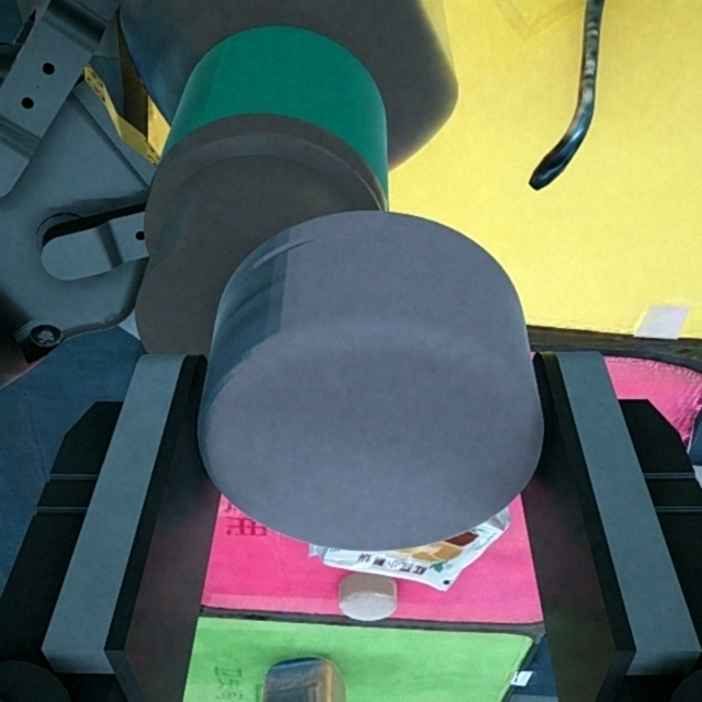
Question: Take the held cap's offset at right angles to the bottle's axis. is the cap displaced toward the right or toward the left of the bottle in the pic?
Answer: toward the right

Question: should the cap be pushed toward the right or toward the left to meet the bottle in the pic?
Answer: toward the left

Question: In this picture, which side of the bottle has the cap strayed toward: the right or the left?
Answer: It has strayed toward the right.

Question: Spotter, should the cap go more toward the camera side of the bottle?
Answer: No
